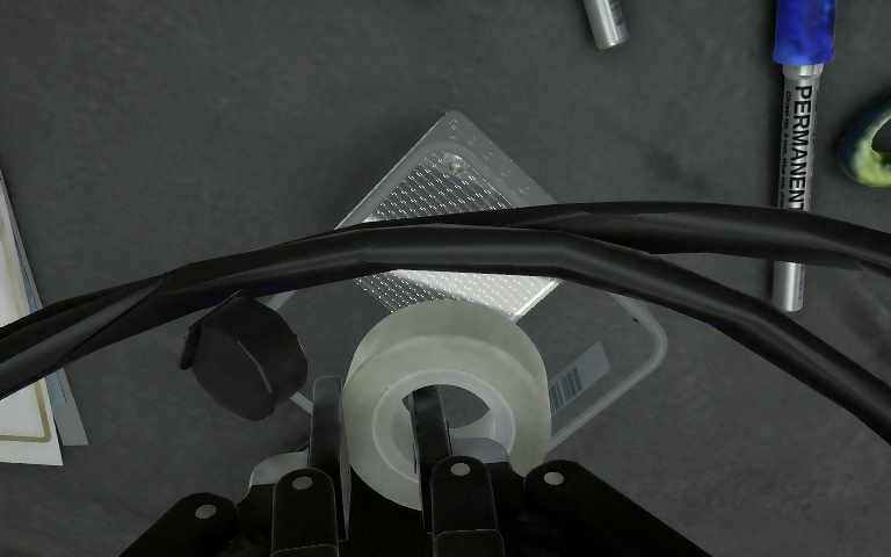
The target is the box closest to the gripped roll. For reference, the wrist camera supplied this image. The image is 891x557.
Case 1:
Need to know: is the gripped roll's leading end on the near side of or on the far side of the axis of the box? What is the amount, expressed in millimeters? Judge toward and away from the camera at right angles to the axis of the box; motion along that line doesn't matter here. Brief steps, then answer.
Leading end at x=442, y=388, box at x=449, y=348
Gap along the axis ≈ 36.2 mm
Pushed straight in, it lands at x=449, y=321
Its miss has a component of 26.6 px to the near side
Scale that way ≈ 2.82 px/mm
Offset = 26.6 / 2.82 = 9.4 mm
Answer: 9.4 mm to the near side

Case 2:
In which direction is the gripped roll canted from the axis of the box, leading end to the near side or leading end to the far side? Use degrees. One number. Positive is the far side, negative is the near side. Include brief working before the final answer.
If it were straight, the gripped roll would be seen about 34° from end-on
It's seen about 32° from end-on
Its back end leans 34 - 32 = 2° to the near side, so its leading end points to the far side
Answer: +2

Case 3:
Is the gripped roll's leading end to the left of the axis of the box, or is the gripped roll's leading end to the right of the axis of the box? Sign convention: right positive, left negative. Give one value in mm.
-1.0
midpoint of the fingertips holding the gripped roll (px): x=377, y=407
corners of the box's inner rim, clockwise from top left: x=441, y=139, x=668, y=347, x=456, y=514, x=237, y=349
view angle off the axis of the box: 31°
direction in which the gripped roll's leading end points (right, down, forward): [0.05, -0.42, 0.91]
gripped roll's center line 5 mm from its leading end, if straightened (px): x=441, y=399
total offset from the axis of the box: 9.5 mm
